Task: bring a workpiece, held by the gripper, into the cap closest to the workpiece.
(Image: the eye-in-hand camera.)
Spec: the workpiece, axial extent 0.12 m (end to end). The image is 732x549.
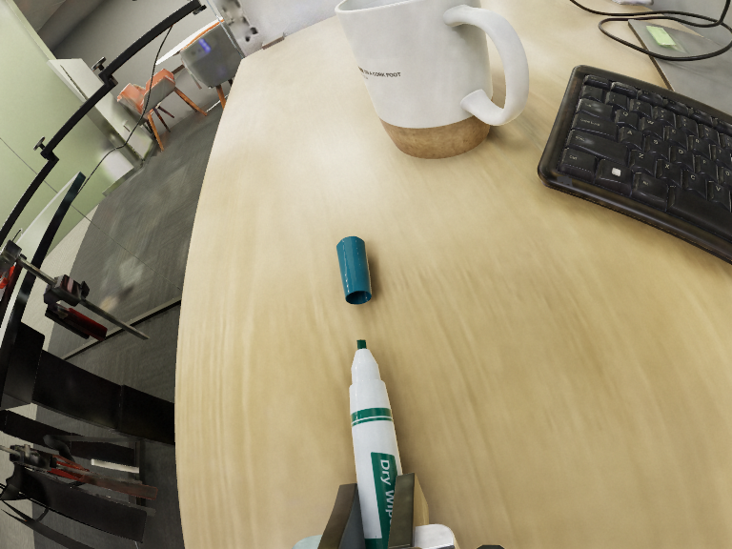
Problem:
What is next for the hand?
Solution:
Swing the workpiece's back end 4° away from the camera, pivoting on its leading end. Shift the workpiece 2.1 mm right and 4.0 mm away from the camera. Then guide it straight in.
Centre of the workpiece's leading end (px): (360, 338)
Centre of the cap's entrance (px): (358, 297)
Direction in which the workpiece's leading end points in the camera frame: [-0.12, -0.76, 0.63]
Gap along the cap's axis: 24.8 mm
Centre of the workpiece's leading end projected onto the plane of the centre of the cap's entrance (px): (353, 294)
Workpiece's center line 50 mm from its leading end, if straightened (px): (376, 444)
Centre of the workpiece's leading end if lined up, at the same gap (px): (365, 341)
